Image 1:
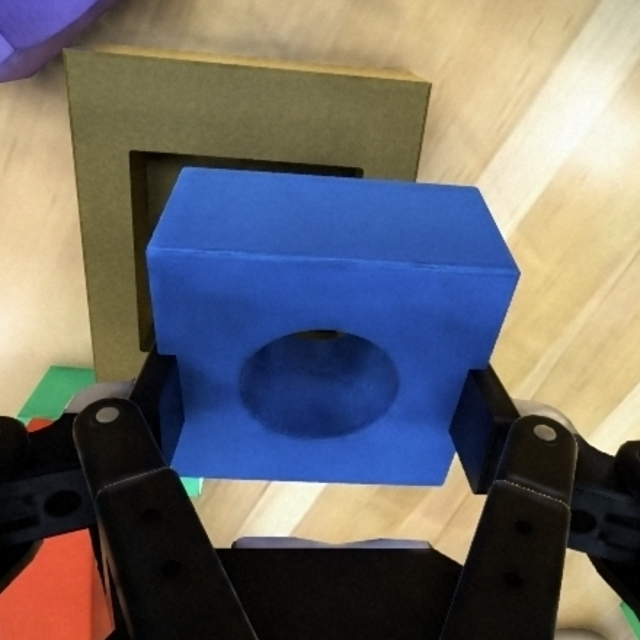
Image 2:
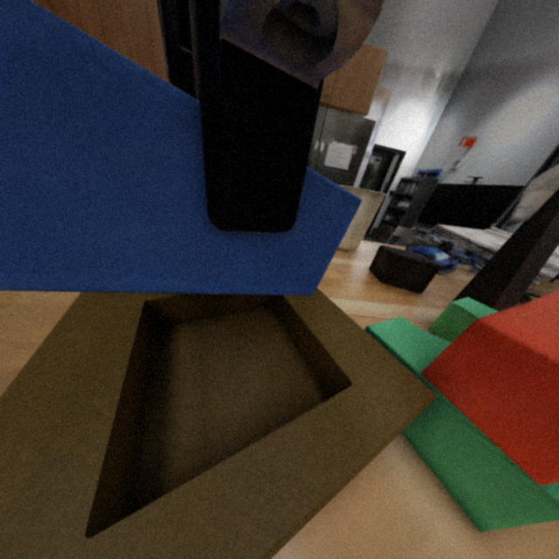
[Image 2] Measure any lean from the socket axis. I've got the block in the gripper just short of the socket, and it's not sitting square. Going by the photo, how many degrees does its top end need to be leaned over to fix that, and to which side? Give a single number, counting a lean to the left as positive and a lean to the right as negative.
12°

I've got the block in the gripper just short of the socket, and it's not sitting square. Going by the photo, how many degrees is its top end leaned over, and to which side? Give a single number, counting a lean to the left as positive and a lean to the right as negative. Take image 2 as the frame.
-12°

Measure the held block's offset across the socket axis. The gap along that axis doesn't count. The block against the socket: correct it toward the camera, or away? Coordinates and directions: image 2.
toward the camera

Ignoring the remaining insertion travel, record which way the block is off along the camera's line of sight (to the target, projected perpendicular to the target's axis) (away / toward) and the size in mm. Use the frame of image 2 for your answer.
Away, 23.4 mm

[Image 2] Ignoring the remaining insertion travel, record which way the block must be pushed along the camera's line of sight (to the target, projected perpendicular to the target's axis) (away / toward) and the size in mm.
Toward, 23.4 mm

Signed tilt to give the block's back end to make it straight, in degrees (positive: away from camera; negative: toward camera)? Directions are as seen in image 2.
-2°

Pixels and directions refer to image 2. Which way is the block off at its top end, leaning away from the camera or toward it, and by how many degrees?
Away from the camera, 2°

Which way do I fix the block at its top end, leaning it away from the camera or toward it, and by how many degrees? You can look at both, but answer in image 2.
Toward the camera, 2°

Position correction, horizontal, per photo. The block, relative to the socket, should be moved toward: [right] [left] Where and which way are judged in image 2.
Right
